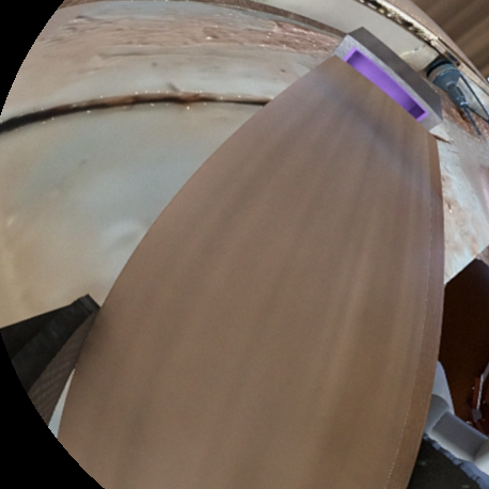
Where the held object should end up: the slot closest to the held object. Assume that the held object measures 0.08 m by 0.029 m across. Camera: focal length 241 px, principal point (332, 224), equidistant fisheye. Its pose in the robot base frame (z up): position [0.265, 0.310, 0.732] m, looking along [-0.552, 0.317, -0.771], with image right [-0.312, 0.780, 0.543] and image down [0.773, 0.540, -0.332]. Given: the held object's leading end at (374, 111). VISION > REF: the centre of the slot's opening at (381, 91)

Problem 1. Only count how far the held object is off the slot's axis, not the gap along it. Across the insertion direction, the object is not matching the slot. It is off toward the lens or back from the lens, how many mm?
Toward the lens, 14 mm.
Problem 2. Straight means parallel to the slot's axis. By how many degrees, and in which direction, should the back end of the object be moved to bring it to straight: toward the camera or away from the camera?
4°, away from the camera
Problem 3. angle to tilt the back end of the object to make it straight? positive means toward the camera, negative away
-4°
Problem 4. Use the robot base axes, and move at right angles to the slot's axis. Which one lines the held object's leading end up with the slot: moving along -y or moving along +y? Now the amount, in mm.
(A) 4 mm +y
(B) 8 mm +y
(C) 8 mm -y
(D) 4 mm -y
A
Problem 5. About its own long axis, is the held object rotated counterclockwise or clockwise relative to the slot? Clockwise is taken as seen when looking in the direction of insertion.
counterclockwise
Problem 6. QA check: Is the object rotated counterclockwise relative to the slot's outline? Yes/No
Yes
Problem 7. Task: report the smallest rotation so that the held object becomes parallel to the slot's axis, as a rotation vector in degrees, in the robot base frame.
[0, 4, 0]
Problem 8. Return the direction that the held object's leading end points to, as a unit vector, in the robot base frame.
[-1.00, 0.00, -0.07]
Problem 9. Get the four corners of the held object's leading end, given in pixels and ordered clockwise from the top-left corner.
(335, 54), (436, 139), (405, 163), (309, 89)
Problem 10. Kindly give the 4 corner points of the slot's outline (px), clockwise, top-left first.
(356, 49), (425, 112), (402, 129), (336, 73)
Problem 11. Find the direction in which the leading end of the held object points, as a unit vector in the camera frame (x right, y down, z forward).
[0.27, -0.75, 0.60]
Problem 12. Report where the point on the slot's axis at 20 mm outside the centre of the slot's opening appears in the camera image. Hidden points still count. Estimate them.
(378, 99)
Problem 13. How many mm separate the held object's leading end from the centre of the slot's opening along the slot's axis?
Hard to tell from this far: probably 59 to 82 mm. A closer look would settle it.
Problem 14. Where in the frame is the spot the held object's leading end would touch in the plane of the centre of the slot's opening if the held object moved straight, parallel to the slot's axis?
(389, 78)
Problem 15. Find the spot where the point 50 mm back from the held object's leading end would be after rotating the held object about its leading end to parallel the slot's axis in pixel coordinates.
(354, 159)
